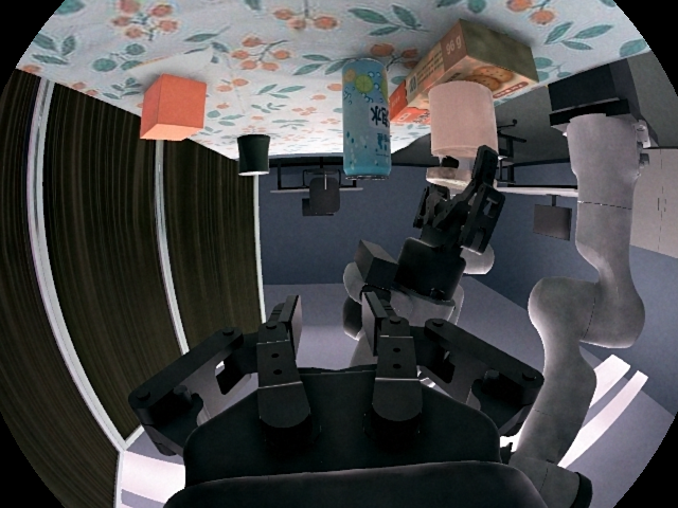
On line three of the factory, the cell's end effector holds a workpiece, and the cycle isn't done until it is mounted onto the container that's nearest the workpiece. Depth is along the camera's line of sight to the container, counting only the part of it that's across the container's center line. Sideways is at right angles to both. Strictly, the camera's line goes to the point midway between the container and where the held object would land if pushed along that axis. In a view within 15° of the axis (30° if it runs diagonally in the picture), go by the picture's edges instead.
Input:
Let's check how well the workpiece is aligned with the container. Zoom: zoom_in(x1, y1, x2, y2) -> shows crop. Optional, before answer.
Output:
zoom_in(390, 80, 530, 220)
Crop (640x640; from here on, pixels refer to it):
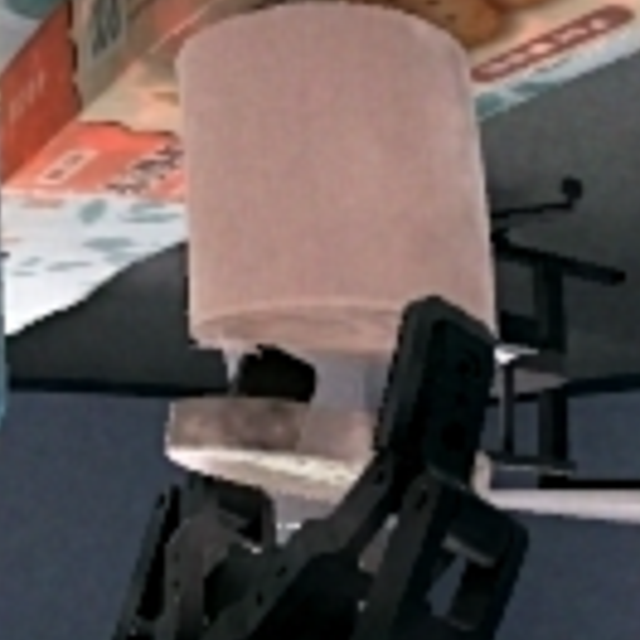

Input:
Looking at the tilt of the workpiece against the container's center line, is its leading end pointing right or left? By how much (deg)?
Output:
Right, 8°

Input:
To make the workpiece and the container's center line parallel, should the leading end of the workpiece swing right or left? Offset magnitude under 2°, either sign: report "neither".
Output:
Left
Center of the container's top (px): x=343, y=327
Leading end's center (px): x=331, y=436
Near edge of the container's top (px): x=342, y=296
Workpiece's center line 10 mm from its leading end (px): x=326, y=476
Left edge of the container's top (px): x=196, y=326
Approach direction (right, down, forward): [-0.02, -0.98, -0.21]
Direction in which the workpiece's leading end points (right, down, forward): [0.13, -0.97, -0.22]
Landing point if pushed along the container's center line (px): x=328, y=326
